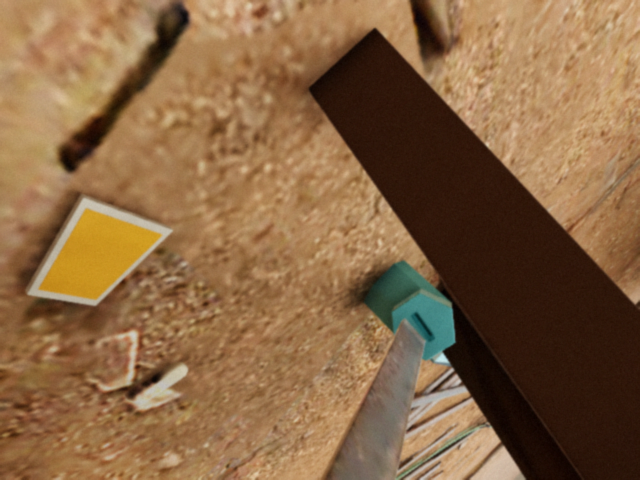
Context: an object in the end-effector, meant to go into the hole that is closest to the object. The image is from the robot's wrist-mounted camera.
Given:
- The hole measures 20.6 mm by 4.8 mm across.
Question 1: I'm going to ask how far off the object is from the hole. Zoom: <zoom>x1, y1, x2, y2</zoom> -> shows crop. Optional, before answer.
<zoom>380, 270, 480, 370</zoom>
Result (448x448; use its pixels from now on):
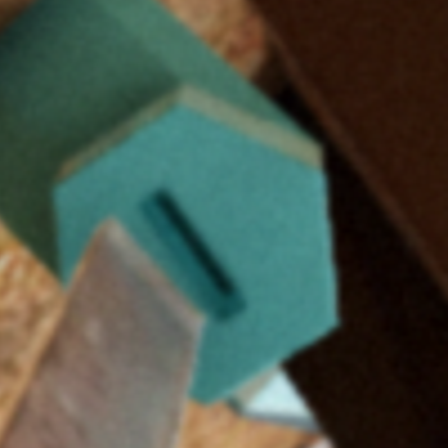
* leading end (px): [150, 272]
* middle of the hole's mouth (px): [192, 255]
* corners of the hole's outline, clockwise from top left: [135, 204], [163, 186], [249, 306], [220, 325]
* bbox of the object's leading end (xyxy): [95, 213, 206, 332]
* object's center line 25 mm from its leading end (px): [136, 313]
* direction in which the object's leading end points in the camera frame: [0.25, -0.03, 0.97]

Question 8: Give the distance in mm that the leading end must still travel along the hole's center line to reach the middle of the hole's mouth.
Can't tell exactly when looking along the axis: probably 0 to 30 mm. A look from the side would help.

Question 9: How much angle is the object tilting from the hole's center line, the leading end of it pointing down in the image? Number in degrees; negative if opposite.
1

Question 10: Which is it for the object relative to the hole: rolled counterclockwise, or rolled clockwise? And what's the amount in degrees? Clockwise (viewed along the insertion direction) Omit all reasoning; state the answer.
7 degrees counterclockwise

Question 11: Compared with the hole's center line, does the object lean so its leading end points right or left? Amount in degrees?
1 degree right

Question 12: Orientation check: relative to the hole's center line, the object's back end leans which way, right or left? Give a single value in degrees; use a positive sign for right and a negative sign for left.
-1

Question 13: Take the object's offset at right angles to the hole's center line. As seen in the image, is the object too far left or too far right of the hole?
Too far left
